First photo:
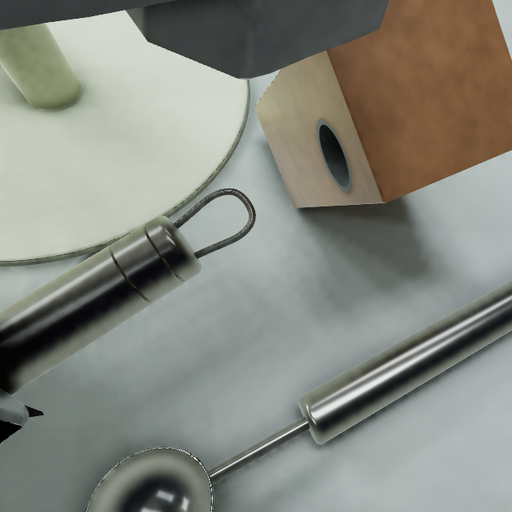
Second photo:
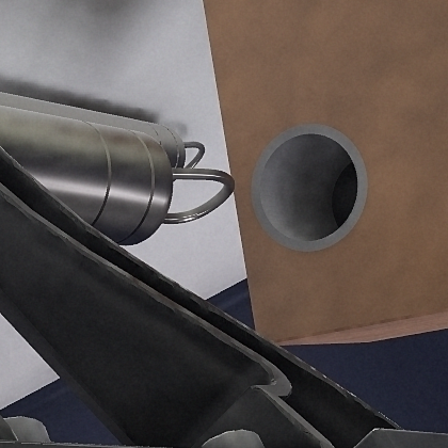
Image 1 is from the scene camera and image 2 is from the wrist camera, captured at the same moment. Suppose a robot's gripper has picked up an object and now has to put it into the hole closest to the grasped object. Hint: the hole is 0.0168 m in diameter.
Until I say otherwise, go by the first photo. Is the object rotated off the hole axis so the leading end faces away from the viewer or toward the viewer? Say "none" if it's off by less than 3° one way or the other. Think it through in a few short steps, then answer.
If it were straight, the object would be seen about 83° from end-on
It's seen about 88° from end-on
Its back end leans 88 - 83 = 5° away from the viewer, so its leading end points toward the viewer
Final answer: Toward

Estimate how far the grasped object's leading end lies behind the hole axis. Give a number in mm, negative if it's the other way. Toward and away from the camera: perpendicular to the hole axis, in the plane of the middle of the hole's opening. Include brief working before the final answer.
The first photo: leading end at (250, 200), hole at (333, 156)
The second photo: leading end at (220, 201), hole at (307, 187)
Let g be the gap along the axis, d the offset away from the first photo's camera, and s the offset downward in the first photo
s ≈ 3.0 mm
In the first photo it looks 21.4 mm out along the axis: 0.96 g + 0.29 d = 21.4
In the second photo it looks 4.3 mm across the axis (down is positive): -0.92 d + 0.4 s = 4.3
Solving: g = 23.3 mm, d = -3.4 mm
Final answer: -3.4

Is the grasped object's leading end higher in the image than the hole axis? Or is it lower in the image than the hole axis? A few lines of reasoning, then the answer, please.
Leading end at (250, 200), hole at (333, 156)
Gap along the axis ≈ 23.4 mm
Pushed straight in, it lands at (341, 166)
Its miss has a component of 12.0 px toward the bottom of the picture
Scale that way ≈ 4.03 px/mm
Offset = 12.0 / 4.03 = 3.0 mm
Final answer: Lower

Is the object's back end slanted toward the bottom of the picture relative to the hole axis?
Yes
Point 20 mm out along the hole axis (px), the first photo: (257, 184)
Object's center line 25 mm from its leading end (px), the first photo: (148, 264)
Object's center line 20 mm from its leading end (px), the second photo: (117, 186)
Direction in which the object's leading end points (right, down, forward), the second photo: [0.72, 0.09, 0.69]
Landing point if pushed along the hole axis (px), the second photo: (294, 213)
